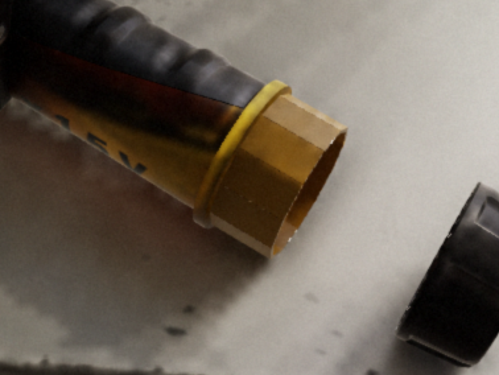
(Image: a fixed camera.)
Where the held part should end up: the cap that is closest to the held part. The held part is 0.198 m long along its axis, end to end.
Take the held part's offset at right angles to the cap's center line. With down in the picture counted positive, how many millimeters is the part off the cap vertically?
3 mm
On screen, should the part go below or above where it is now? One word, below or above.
above
